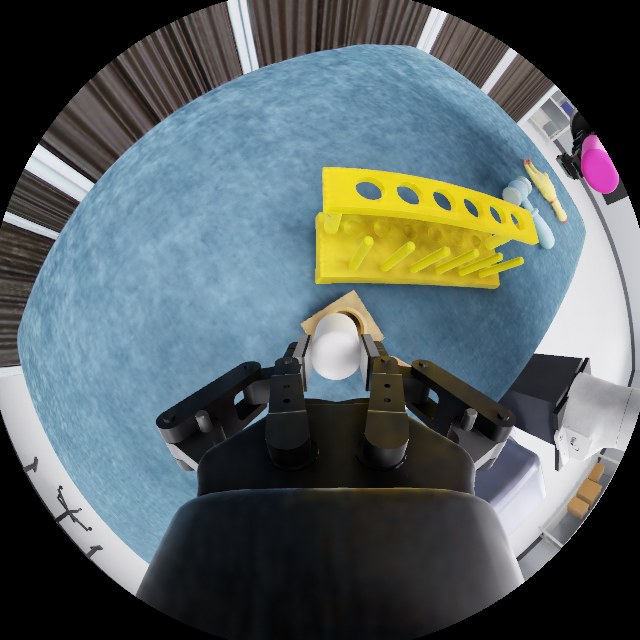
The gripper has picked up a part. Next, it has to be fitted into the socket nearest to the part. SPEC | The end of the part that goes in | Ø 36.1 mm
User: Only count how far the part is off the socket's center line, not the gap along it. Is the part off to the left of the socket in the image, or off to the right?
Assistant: It's off to the left.

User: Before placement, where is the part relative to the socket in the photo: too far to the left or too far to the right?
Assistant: It's too far to the left.

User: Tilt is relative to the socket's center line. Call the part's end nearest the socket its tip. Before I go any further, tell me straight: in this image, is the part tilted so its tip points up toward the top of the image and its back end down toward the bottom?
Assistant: Yes

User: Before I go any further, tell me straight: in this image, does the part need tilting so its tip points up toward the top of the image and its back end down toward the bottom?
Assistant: No

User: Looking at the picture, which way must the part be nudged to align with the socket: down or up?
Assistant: Up

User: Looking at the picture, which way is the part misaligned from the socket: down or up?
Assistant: Down

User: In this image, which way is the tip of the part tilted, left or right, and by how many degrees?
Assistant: Right, 5 degrees

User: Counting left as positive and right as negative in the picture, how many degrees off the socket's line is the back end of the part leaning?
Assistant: 5°
